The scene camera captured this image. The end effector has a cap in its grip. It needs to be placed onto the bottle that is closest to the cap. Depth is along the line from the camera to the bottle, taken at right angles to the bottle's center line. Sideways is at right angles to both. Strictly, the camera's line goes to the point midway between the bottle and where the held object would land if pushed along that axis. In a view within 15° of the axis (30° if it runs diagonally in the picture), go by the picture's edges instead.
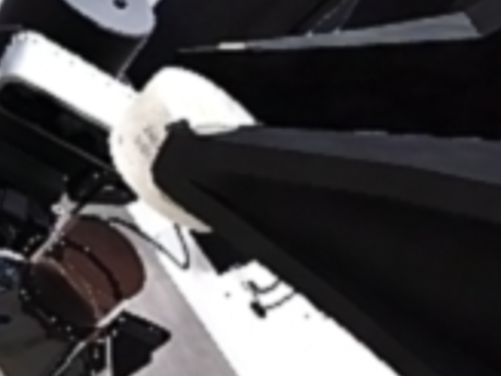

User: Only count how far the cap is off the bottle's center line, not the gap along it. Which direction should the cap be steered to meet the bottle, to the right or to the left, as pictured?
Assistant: It should be steered to the right.
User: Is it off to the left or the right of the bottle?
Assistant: left
